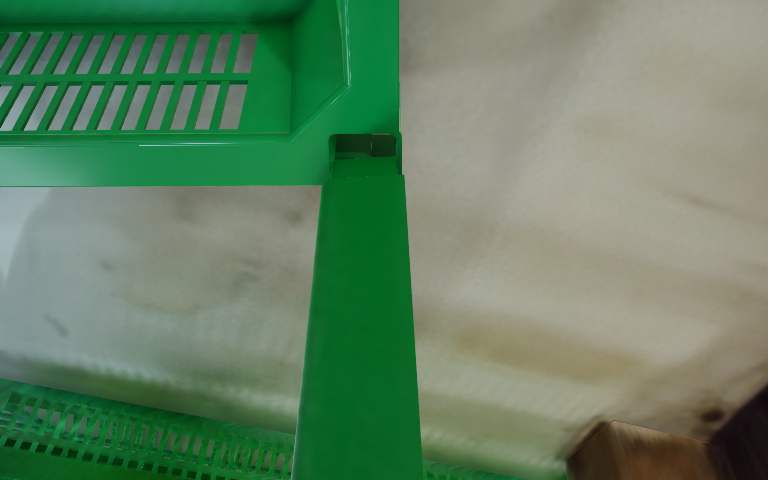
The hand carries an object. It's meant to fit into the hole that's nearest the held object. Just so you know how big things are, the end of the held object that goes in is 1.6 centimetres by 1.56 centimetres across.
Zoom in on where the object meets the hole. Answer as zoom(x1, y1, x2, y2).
zoom(250, 50, 530, 330)
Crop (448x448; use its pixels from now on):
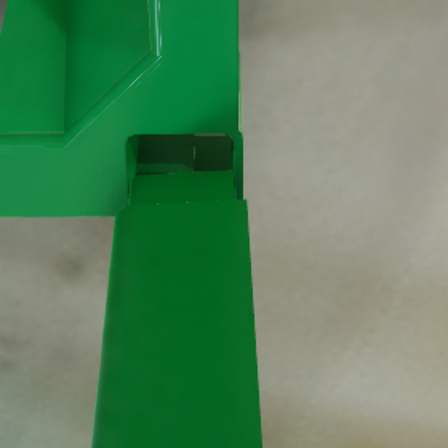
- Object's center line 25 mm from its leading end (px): [183, 316]
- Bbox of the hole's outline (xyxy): [124, 134, 234, 223]
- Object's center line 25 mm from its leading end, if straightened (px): [179, 322]
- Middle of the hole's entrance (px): [181, 180]
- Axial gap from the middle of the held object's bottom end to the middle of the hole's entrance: 3.0 mm
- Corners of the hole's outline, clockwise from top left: [124, 135], [233, 134], [234, 222], [131, 223]
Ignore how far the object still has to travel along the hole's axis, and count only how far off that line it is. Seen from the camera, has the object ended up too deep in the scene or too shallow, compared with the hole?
Too deep
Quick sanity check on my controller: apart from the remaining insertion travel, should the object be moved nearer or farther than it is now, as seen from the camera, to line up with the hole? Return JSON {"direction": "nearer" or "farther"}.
{"direction": "nearer"}
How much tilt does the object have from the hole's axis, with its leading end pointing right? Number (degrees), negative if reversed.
-1
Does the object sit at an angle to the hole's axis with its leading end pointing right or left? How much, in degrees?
1 degree left
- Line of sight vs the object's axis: 33 degrees
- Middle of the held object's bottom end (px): [185, 216]
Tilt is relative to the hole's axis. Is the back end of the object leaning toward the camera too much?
Yes
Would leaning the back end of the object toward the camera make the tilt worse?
Yes
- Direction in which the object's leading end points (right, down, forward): [-0.01, -0.61, 0.80]
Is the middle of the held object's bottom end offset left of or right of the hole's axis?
Right
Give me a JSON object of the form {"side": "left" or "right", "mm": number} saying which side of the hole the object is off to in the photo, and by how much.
{"side": "right", "mm": 0.9}
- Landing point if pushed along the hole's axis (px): [185, 204]
